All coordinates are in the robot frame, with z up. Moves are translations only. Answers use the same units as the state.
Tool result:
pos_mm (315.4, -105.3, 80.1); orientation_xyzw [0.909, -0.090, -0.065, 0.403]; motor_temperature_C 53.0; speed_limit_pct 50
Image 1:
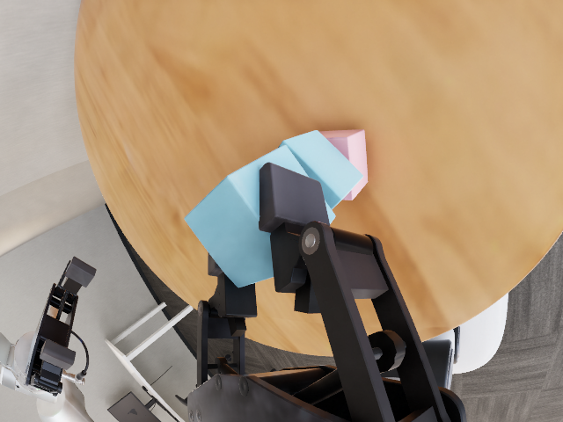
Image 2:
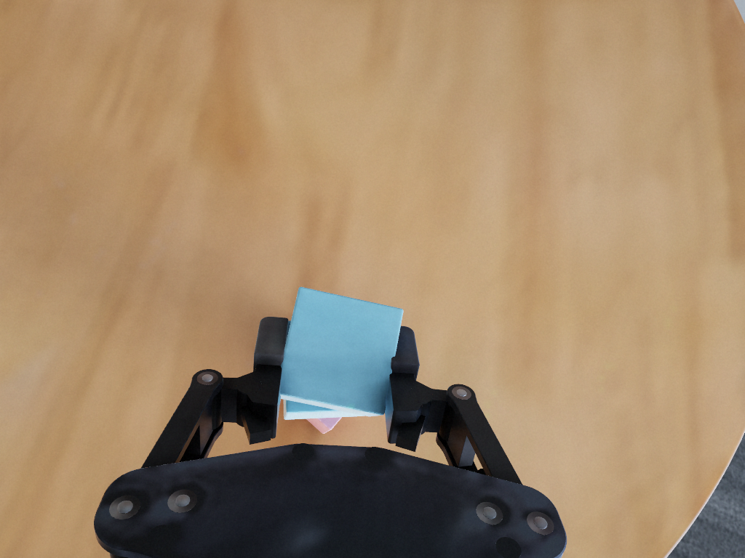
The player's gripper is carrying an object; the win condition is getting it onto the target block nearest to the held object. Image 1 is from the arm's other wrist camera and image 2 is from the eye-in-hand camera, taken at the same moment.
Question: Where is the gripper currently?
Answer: (315.4, -105.3, 80.1)

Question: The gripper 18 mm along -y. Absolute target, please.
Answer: (315.4, -123.3, 80.1)
